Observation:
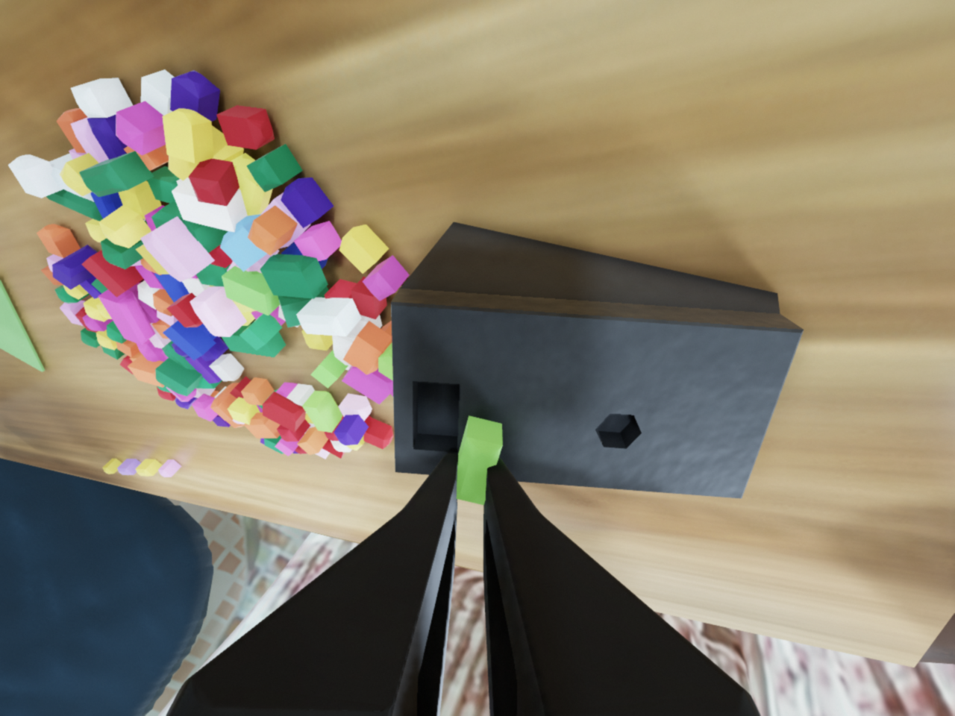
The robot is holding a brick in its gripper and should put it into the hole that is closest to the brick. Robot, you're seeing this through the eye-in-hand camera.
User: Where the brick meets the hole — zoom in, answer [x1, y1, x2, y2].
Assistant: [370, 350, 580, 560]
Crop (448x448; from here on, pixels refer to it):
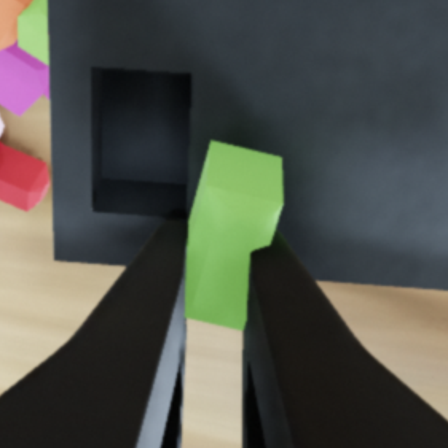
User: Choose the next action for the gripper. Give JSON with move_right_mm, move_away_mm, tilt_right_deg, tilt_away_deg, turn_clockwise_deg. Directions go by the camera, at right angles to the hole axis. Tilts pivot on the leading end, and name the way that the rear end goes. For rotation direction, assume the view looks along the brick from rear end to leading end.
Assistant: {"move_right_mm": -10.9, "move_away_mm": -4.9, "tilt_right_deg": 0, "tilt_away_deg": 4, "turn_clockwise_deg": -11}
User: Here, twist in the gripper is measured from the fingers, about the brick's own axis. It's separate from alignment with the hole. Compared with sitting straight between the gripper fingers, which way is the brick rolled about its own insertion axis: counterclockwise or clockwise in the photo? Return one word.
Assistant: clockwise
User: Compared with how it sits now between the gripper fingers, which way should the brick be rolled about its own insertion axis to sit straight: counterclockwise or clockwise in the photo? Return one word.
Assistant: counterclockwise
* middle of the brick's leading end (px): [228, 210]
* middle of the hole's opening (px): [140, 145]
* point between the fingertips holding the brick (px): [216, 266]
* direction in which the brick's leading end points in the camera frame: [0.04, -0.36, 0.93]
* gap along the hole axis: 2.8 mm
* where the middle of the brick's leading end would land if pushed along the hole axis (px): [229, 195]
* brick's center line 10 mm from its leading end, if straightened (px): [223, 268]
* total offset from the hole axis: 11.9 mm
